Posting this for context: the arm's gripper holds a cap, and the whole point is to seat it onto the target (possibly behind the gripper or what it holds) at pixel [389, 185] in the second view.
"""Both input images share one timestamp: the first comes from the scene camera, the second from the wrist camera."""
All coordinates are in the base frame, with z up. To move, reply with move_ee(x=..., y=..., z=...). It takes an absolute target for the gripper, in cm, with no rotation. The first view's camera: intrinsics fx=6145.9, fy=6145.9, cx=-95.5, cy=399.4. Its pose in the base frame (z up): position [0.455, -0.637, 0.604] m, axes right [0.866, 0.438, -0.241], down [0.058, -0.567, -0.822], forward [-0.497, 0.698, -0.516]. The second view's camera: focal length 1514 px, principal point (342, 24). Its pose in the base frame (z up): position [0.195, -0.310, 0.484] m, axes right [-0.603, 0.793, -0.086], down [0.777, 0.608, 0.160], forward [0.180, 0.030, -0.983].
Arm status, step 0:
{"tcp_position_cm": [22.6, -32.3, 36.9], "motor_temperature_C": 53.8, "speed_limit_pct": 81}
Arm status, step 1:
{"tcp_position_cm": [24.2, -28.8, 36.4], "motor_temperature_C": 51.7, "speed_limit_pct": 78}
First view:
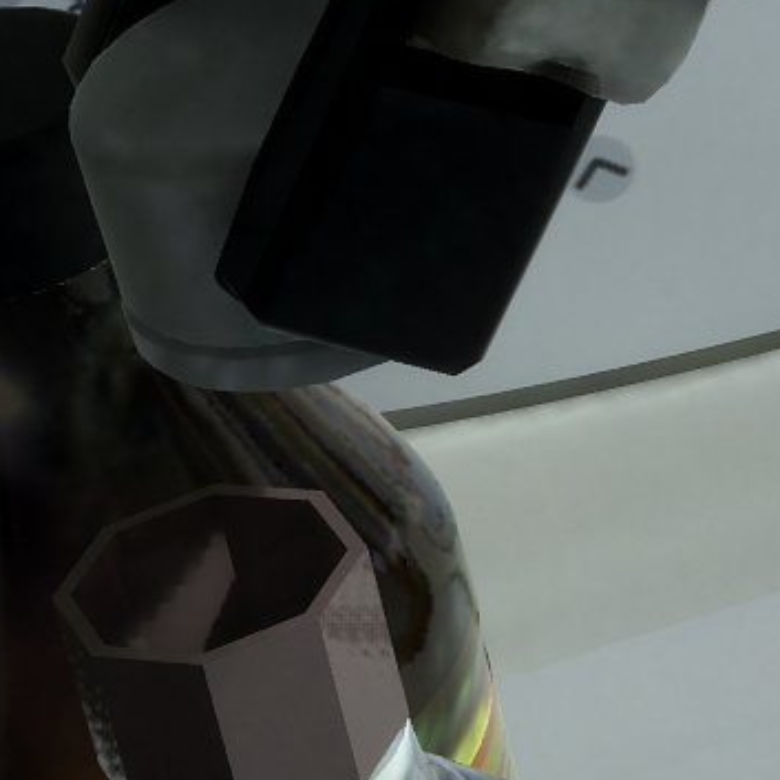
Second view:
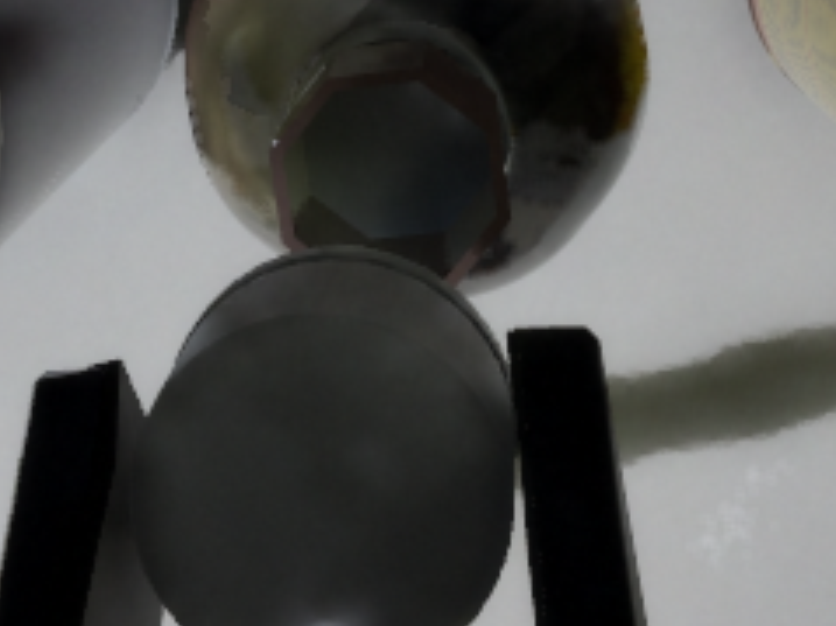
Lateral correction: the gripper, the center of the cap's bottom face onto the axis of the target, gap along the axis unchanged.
move_ee(x=22.9, y=-29.5, z=36.4)
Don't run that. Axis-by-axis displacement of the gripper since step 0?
[1.6, 3.5, -0.5]
